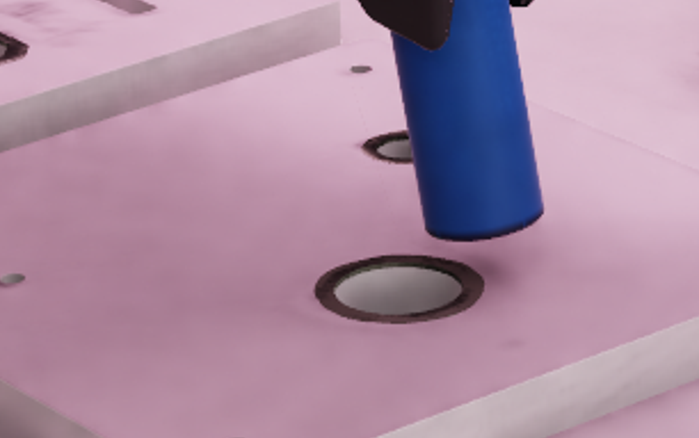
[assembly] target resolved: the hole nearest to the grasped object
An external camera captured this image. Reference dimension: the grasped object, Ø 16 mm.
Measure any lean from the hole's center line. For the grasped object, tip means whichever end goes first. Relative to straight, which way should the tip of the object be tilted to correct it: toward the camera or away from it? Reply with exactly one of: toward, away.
away
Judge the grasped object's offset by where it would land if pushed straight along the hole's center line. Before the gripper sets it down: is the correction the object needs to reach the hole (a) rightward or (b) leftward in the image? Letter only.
b
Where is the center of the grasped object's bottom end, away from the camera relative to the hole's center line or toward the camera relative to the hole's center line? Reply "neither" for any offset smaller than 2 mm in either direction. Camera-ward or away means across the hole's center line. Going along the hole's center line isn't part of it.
Away
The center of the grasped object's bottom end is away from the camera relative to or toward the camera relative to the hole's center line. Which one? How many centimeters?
Away, 0.52 cm
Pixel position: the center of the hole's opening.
(398,287)
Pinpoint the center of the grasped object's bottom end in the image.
(485,222)
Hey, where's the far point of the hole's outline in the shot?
(398,262)
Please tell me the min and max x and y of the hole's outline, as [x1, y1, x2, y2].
[334, 262, 462, 314]
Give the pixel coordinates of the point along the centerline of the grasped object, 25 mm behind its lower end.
(454,42)
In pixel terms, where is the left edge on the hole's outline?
(333,290)
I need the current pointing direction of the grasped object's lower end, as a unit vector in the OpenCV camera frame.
[0.19, 0.95, 0.24]
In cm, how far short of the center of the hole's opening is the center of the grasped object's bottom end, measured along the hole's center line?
0.67 cm
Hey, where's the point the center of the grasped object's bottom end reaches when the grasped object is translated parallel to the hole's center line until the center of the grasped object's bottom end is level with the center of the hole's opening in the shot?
(486,269)
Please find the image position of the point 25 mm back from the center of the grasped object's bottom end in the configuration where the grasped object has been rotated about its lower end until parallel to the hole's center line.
(479,46)
